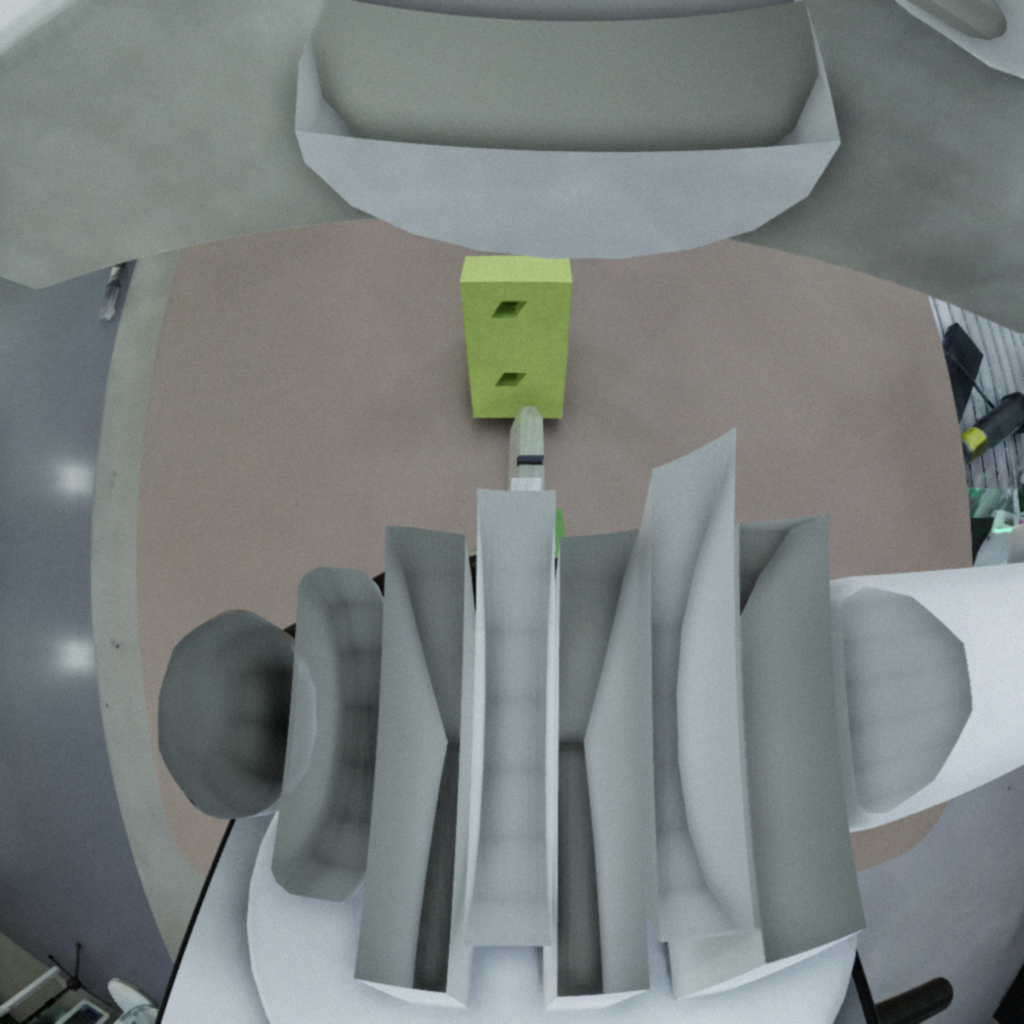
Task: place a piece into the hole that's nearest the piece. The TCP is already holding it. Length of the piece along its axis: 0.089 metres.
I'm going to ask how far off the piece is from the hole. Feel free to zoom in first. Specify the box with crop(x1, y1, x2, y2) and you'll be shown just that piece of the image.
crop(470, 360, 630, 520)
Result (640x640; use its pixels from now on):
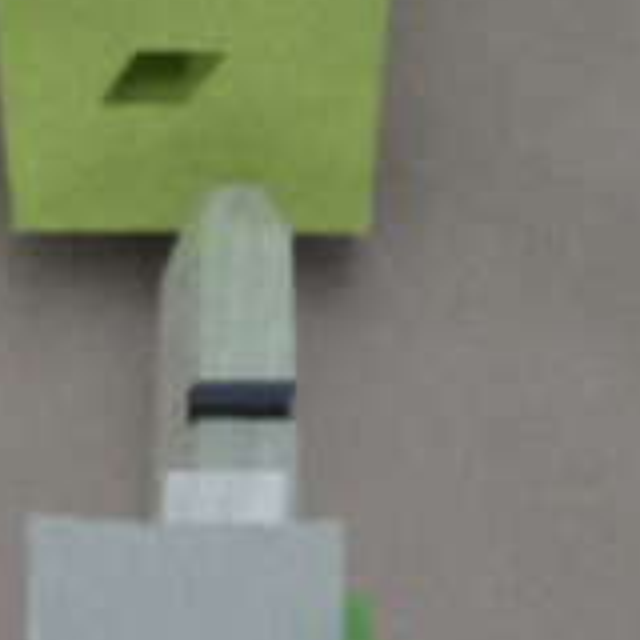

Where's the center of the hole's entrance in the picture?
[161, 78]

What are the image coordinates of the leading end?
[226, 196]

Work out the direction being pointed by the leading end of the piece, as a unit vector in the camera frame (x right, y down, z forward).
[0.03, -0.75, 0.66]

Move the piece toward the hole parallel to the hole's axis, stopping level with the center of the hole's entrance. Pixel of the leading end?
[226, 134]

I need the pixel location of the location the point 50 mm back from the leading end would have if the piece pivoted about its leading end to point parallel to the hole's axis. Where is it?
[221, 525]

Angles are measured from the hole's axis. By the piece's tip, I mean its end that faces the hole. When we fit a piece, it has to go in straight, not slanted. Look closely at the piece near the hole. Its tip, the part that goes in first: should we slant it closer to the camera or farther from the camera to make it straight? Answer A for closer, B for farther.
A

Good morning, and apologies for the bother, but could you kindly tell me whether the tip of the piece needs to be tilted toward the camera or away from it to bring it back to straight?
Toward

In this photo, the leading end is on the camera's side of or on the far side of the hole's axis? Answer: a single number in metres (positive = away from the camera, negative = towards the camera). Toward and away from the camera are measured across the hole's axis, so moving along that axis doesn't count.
0.0089

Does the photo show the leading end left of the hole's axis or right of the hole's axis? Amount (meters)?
right, 0.0083 m

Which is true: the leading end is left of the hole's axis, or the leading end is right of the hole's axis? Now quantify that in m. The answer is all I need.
right, 0.0083 m
